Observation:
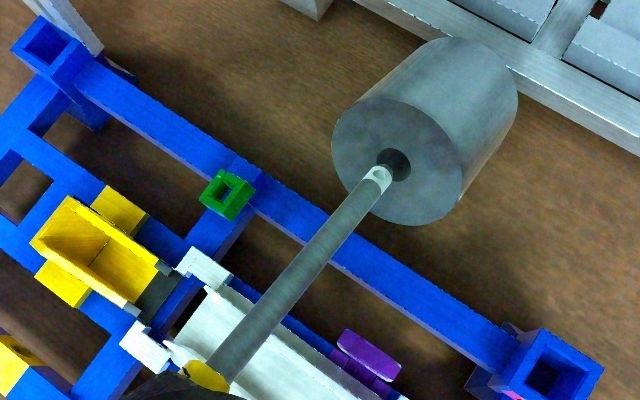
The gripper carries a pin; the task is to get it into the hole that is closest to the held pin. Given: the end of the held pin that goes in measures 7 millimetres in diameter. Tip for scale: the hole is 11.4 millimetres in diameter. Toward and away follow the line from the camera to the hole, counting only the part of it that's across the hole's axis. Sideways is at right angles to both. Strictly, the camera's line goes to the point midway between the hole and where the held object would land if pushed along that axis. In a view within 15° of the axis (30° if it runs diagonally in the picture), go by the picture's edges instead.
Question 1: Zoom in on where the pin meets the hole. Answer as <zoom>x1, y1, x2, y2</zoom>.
<zoom>330, 120, 430, 220</zoom>
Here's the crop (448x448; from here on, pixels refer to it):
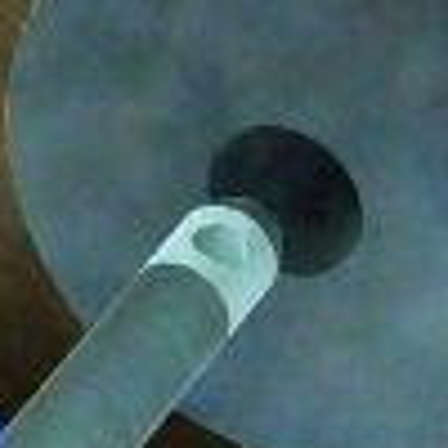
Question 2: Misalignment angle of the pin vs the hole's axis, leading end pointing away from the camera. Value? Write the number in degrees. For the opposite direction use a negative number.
-1
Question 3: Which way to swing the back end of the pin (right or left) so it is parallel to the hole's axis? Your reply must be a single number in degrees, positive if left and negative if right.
2
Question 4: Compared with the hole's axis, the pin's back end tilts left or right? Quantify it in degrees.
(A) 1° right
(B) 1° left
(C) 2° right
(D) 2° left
C
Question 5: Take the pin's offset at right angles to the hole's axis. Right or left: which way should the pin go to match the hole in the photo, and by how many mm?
Right, 0.6 mm
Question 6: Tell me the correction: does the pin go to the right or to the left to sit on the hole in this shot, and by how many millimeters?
To the right, 0.6 millimeters
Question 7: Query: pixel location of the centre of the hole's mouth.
(284, 201)
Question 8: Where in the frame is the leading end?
(249, 225)
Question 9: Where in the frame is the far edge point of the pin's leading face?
(227, 248)
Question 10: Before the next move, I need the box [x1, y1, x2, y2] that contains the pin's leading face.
[210, 187, 289, 261]
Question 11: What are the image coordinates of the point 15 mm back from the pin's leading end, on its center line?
(148, 347)
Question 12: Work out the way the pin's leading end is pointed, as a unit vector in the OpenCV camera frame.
[0.49, -0.54, 0.68]
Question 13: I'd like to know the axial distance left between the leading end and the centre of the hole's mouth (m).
0.0041
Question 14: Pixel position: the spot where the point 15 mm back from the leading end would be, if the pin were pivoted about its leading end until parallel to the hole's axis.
(144, 339)
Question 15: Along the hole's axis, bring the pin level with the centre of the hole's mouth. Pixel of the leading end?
(276, 195)
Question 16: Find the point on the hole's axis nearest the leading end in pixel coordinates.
(257, 231)
